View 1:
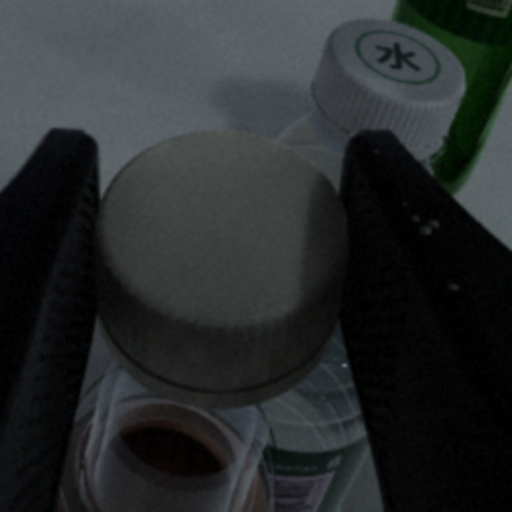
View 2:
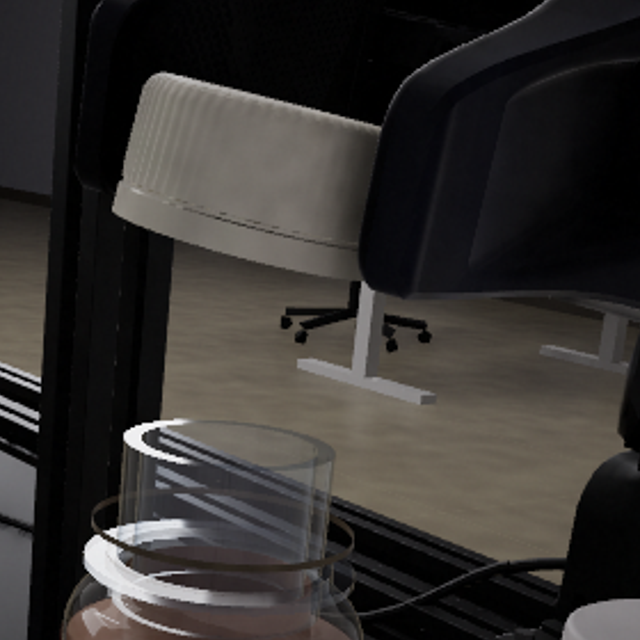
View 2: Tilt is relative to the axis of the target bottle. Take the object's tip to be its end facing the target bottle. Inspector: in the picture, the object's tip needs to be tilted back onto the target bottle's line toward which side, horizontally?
Right
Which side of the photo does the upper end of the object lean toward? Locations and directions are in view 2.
The right.
